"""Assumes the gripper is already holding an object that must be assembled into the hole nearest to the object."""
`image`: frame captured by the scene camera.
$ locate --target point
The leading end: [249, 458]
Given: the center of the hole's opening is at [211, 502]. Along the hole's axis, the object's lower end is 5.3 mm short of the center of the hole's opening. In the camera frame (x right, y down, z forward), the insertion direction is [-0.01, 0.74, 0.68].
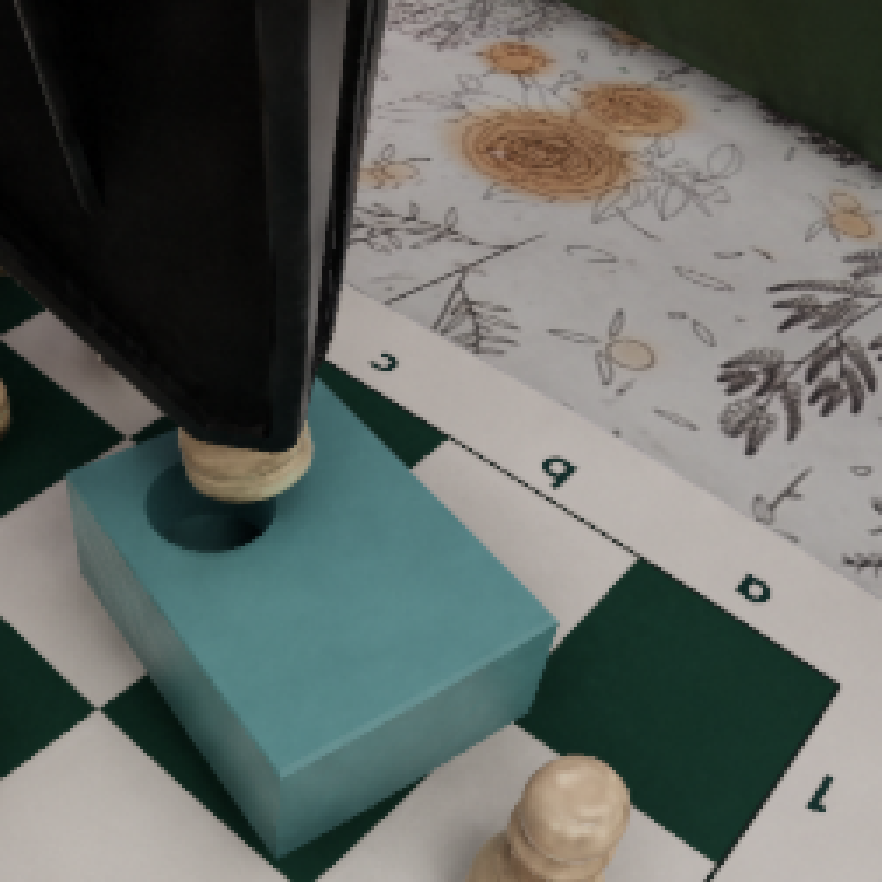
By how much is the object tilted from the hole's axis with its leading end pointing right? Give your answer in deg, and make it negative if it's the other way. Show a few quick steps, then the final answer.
Leading end at [249, 458]
10 mm back along its center line: [235, 399]
If it were straight, that would be at [249, 399]
The difference has a component of 14.3 px left
At about 8.21 px/mm, that's 14.3 / 8.21 = 1.7 mm
Its tail end leans asin(1.7 / 10) = 10° that way, so its leading end points right
Final answer: 10
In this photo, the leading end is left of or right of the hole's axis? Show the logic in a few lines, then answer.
Leading end at [249, 458], hole at [211, 502]
Gap along the axis ≈ 5.3 mm
Pushed straight in, it lands at [249, 487]
Its miss has a component of 38.5 px right
Scale that way ≈ 7.7 px/mm
Offset = 38.5 / 7.7 = 5.0 mm
Final answer: right
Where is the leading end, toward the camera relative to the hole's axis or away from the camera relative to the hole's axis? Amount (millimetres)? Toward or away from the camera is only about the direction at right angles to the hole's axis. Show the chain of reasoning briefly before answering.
Leading end at [249, 458], hole at [211, 502]
Gap along the axis ≈ 5.3 mm
Pushed straight in, it lands at [249, 487]
Its miss has a component of 14.1 px away from the camera
Scale that way ≈ 5.54 px/mm
Offset = 14.1 / 5.54 = 2.5 mm
Final answer: away, 2.5 mm
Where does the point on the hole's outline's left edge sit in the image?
[144, 502]
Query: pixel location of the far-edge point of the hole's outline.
[211, 455]
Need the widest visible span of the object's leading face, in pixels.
128 px
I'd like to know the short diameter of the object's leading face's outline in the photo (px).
85 px
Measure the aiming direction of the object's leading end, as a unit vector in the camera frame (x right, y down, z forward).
[0.16, 0.74, 0.65]
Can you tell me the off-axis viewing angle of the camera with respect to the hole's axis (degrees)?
44 deg
